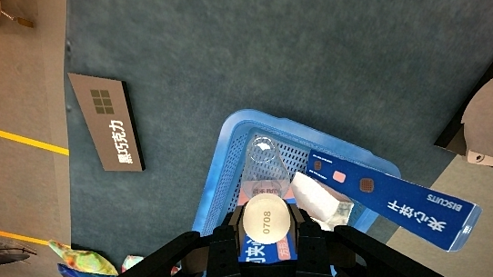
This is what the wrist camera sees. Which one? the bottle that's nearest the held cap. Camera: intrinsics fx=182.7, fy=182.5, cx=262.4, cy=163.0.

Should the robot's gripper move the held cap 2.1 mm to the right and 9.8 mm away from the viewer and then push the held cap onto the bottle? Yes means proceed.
No. Swing the held cap's tail end 13° away from the viewer, pivoting on its leading end. Then make that move, and guide it straight on.

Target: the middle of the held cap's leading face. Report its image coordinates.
[266, 213]

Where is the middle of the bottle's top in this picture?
[267, 198]

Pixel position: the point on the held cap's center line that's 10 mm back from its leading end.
[266, 218]

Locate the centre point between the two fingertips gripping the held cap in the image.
[266, 218]

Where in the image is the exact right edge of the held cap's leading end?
[287, 211]

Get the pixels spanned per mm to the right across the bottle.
1.0

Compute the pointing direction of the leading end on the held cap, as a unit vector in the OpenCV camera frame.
[0.00, -0.16, 0.99]

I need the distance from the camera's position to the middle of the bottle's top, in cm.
19.3 cm

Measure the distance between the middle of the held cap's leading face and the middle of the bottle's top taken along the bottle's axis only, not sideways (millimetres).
37.0

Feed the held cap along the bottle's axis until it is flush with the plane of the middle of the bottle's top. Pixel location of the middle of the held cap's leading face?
[264, 190]

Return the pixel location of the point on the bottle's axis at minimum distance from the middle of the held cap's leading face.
[269, 222]
